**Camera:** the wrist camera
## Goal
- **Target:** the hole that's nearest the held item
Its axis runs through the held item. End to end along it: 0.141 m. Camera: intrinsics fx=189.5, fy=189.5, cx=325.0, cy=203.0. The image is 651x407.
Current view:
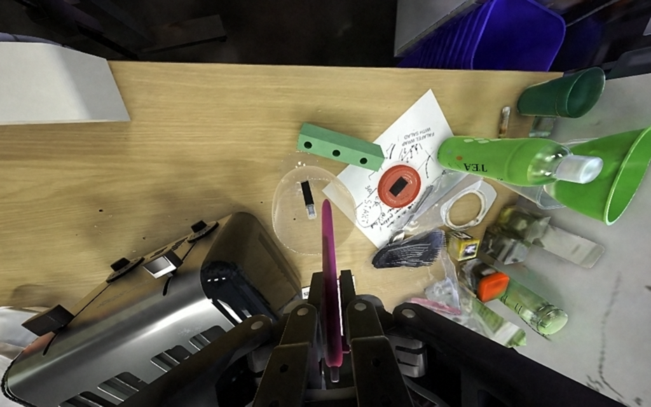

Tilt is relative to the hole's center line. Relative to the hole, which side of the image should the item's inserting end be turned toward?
Right

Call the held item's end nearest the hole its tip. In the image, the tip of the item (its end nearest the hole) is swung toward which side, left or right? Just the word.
left

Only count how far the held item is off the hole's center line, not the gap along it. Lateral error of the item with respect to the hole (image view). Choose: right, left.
Left

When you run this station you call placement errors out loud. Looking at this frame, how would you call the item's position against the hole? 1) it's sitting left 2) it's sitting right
1

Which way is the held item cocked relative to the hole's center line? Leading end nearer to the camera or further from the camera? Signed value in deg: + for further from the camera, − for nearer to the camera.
1
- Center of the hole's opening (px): (336, 153)
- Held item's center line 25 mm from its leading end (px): (327, 215)
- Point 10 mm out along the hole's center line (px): (336, 156)
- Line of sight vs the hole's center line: 26°
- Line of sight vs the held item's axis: 39°

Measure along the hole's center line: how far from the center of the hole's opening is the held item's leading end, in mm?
Can't tell exactly from this far: probably 93 to 123 mm. A closer look would settle it.
